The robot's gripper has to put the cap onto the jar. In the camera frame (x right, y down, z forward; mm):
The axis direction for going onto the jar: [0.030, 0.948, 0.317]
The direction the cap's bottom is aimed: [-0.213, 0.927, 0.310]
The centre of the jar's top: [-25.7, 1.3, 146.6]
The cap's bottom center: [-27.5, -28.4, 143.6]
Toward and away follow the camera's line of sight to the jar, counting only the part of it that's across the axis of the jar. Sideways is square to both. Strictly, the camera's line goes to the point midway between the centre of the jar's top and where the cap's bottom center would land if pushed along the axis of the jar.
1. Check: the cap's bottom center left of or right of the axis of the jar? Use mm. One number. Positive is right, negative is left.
0.4
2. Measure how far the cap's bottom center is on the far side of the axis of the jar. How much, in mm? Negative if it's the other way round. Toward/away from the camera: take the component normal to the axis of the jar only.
6.7
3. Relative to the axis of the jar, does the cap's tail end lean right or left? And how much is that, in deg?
Right, 14°
